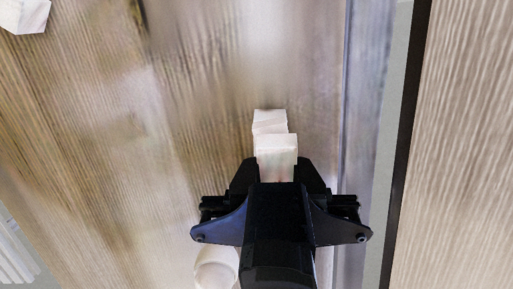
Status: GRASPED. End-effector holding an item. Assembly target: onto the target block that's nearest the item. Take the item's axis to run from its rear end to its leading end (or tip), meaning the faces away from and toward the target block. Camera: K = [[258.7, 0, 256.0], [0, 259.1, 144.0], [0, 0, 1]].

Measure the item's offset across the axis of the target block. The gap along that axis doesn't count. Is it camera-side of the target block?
Yes.

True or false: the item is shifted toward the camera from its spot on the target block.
True

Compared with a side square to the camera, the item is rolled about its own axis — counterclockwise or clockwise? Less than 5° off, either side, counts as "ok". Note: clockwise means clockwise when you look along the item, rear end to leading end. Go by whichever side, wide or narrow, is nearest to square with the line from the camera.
ok

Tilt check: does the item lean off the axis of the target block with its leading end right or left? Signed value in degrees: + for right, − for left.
2

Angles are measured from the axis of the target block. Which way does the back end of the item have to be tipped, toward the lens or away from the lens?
Toward the lens

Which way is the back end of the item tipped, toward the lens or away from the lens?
Away from the lens

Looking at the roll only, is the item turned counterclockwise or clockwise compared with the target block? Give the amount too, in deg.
Clockwise, 10°

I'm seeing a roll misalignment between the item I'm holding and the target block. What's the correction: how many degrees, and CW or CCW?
10° CCW

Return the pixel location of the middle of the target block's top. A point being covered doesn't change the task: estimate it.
(275,157)

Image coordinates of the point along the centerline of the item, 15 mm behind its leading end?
(277,176)

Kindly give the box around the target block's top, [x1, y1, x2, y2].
[250, 122, 298, 187]

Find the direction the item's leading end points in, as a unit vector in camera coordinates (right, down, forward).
[0.05, -0.68, 0.73]

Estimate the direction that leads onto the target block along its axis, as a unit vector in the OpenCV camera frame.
[0.04, -0.46, 0.89]

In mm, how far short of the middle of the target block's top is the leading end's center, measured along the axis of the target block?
14.5 mm

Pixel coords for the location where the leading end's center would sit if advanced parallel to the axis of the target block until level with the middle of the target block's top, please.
(276,152)
